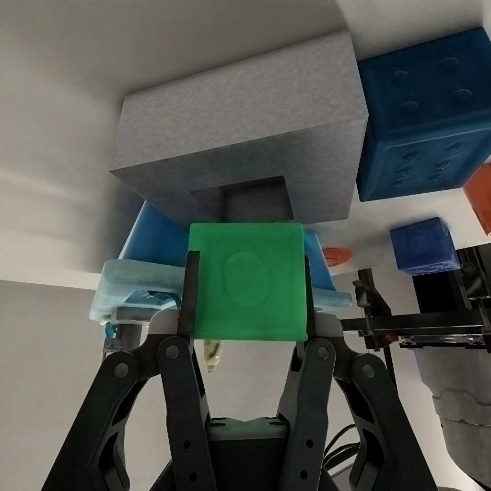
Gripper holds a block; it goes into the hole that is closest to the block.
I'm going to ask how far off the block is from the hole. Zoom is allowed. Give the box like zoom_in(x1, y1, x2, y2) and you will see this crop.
zoom_in(110, 90, 400, 380)
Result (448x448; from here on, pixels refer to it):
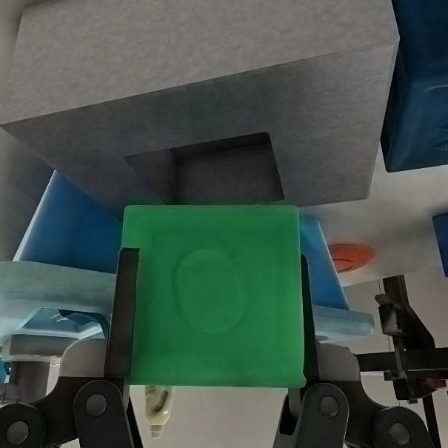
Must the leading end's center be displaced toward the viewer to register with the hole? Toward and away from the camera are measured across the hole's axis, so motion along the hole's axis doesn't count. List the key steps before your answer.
Leading end at (213,230), hole at (212,180)
Gap along the axis ≈ 26.0 mm
Pushed straight in, it lands at (212,169)
Its miss has a component of 10.9 px toward the viewer
Scale that way ≈ 1.23 px/mm
Offset = 10.9 / 1.23 = 8.9 mm
=> No
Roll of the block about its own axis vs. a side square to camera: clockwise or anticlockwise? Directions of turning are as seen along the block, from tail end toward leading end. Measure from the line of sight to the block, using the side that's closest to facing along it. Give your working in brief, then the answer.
Across its leading end, its midline runs from (141,229) to (286,230)
Square to the camera, that would run from (140,229) to (285,231)
So it's rolled about 2° anticlockwise
=> Anticlockwise
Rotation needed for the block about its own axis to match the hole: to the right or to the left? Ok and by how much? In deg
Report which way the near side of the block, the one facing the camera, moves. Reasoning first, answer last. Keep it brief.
Across its leading end, its midline runs from (141,229) to (286,230)
Matched to the hole, that would run from (146,234) to (286,224)
So it's rolled about 14° to the right
=> 14° left
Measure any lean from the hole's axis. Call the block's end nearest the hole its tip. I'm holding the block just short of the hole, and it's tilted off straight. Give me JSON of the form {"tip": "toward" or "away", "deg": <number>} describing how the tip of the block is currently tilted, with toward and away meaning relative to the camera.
{"tip": "toward", "deg": 4}
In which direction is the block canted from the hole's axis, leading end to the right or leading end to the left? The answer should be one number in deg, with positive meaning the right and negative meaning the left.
1
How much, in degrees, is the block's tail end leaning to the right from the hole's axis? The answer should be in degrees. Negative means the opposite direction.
-1
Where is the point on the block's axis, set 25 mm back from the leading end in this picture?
(212,296)
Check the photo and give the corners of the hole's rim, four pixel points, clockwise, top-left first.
(121,156), (268,131), (285,199), (173,214)
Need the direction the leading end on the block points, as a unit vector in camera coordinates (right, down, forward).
[0.02, -0.96, 0.28]
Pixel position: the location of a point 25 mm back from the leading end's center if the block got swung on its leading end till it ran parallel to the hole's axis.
(213,295)
